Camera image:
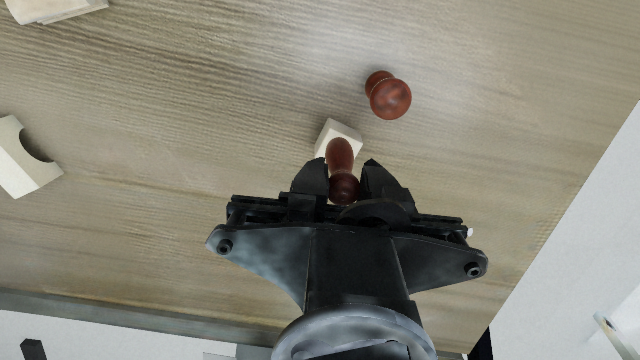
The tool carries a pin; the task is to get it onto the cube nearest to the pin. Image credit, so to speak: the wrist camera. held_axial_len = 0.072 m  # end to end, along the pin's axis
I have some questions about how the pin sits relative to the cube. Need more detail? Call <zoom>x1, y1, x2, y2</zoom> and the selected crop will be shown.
<zoom>260, 40, 420, 200</zoom>
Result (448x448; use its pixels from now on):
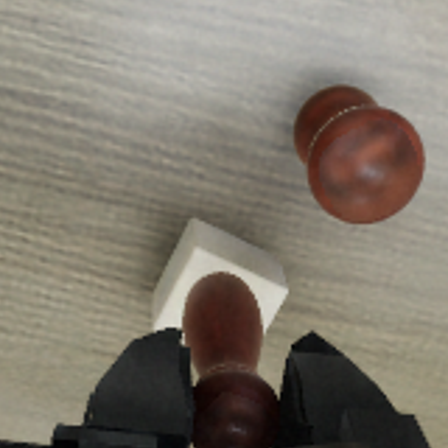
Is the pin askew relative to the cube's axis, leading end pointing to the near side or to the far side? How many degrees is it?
Far side, 2.6°
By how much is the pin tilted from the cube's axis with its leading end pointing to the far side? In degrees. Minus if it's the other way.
2.6
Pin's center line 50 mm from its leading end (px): (228, 386)
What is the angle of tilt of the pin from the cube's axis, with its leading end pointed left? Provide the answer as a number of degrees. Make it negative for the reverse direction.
-0.1
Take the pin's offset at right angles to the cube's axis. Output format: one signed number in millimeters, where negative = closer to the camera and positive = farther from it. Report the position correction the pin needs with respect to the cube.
13.6
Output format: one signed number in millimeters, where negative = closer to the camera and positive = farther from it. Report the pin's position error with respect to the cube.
-13.6
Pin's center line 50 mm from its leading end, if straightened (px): (230, 396)
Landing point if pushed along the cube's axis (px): (215, 266)
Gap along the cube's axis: 27.5 mm
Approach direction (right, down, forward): [0.01, -0.46, 0.89]
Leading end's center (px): (219, 303)
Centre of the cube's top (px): (219, 311)
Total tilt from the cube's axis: 2.6°
